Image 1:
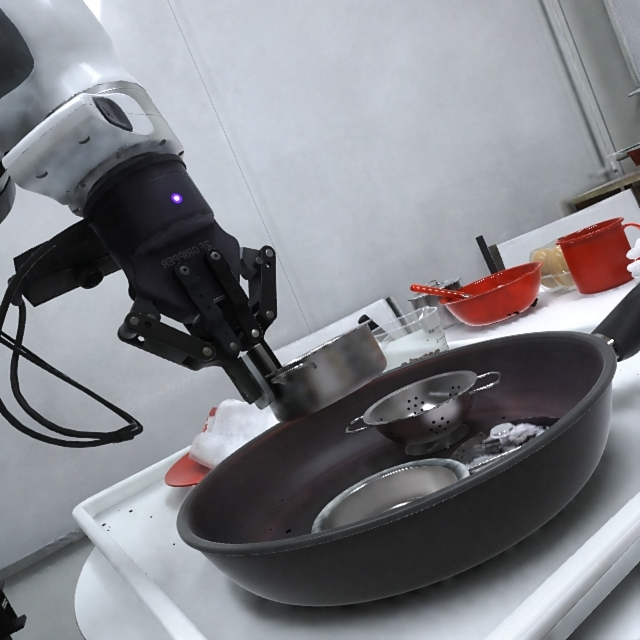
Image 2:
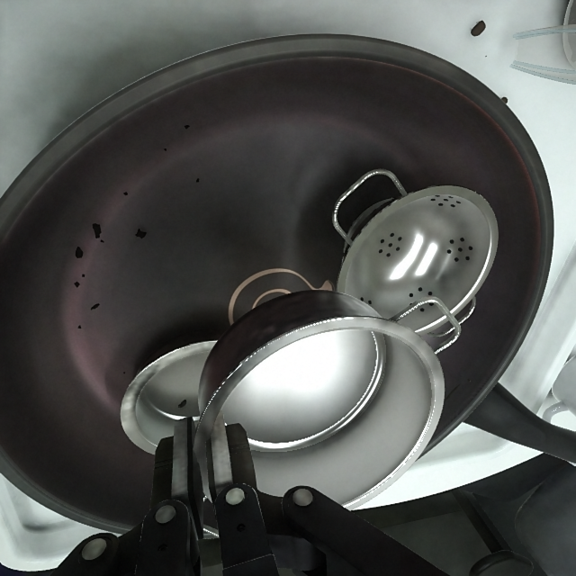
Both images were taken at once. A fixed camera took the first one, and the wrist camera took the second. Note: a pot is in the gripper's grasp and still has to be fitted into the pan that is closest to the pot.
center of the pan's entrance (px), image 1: (383, 418)
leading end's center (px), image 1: (334, 395)
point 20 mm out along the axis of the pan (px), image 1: (372, 393)
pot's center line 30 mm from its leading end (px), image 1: (315, 358)
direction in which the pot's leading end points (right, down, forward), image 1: [0.47, 0.88, -0.02]
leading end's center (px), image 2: (298, 375)
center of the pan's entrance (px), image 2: (305, 369)
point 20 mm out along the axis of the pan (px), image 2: (318, 396)
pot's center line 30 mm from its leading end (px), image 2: (322, 421)
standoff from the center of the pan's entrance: 26.3 mm
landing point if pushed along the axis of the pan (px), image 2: (280, 339)
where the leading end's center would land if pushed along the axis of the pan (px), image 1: (349, 428)
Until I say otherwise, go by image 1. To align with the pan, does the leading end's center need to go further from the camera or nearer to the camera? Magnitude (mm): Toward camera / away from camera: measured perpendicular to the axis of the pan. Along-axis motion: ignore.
nearer, 12.6 mm
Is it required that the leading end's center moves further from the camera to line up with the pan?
no
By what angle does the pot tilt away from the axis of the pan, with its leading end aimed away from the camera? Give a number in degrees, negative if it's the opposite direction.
-6
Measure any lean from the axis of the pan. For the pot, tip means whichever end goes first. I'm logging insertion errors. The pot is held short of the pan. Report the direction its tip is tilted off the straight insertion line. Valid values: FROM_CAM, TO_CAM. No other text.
TO_CAM
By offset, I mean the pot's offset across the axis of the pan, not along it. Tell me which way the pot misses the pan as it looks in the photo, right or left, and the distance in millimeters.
Left, 25.2 millimeters
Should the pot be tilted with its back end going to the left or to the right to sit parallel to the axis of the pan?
right
